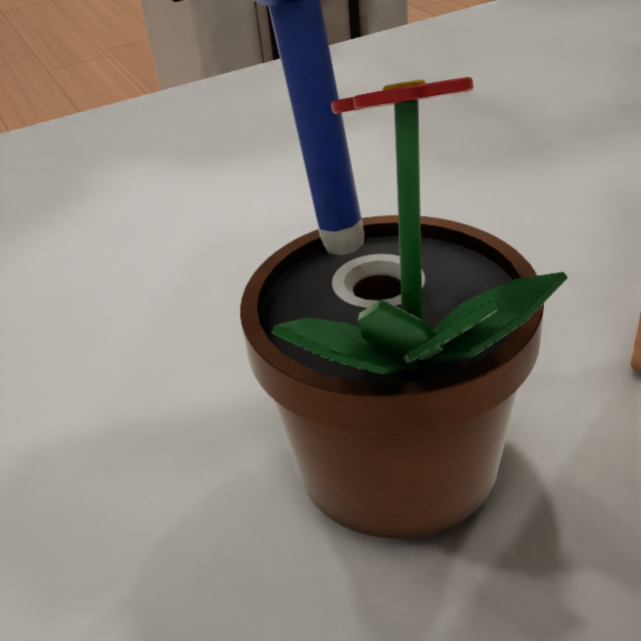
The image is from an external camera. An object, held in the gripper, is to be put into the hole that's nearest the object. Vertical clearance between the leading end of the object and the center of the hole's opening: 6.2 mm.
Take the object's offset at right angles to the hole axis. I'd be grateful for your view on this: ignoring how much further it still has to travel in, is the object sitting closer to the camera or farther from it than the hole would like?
farther
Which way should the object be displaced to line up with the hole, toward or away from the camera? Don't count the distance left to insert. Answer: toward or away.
toward
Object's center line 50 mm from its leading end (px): [300, 35]
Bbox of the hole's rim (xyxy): [346, 262, 410, 298]
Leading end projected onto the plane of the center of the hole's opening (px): [346, 267]
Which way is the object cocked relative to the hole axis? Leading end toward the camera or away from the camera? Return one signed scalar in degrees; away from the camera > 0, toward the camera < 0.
-4
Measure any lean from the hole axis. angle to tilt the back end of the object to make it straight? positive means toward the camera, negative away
+4°
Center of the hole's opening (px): [378, 279]
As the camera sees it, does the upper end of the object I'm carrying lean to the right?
No
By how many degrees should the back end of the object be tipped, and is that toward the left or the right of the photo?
6°, toward the right.
